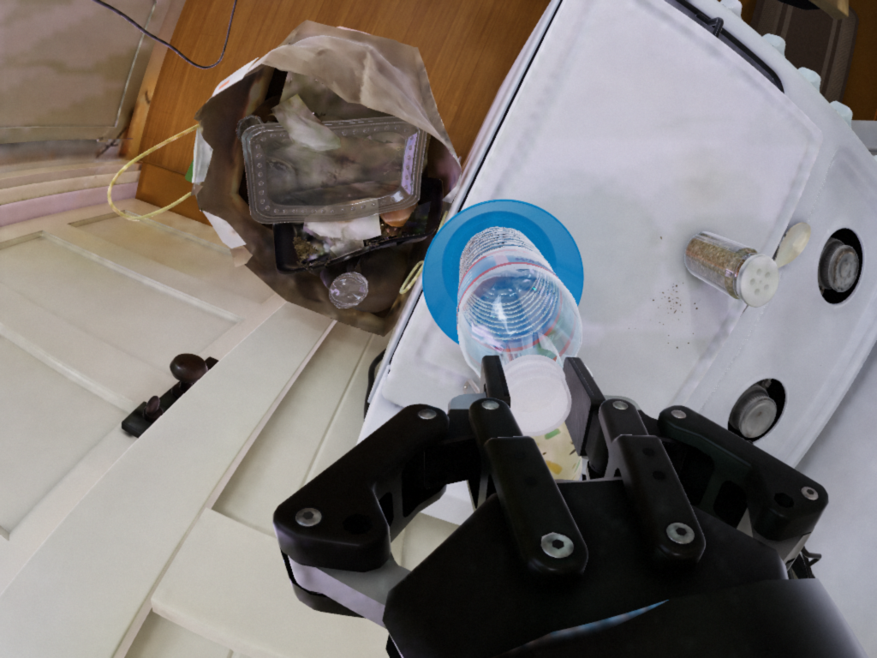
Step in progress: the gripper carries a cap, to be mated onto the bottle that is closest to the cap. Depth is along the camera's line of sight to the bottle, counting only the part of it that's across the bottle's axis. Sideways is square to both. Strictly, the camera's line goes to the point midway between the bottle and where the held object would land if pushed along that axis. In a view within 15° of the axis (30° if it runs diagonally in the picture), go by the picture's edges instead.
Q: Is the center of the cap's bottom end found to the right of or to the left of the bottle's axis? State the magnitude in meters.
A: 0.003 m left
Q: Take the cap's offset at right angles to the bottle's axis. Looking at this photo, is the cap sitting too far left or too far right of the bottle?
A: It's sitting too far left.
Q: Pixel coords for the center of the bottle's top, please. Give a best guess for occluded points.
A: [535, 375]
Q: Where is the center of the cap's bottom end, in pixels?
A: [530, 387]
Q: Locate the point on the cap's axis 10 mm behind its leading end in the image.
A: [534, 401]
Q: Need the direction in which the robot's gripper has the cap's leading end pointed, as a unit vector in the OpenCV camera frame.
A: [0.04, -0.40, 0.92]
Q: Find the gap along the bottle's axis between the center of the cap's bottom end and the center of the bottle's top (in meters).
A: 0.007
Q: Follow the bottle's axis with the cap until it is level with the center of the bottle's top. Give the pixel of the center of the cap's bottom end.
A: [527, 378]
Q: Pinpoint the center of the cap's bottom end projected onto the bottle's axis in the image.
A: [537, 383]
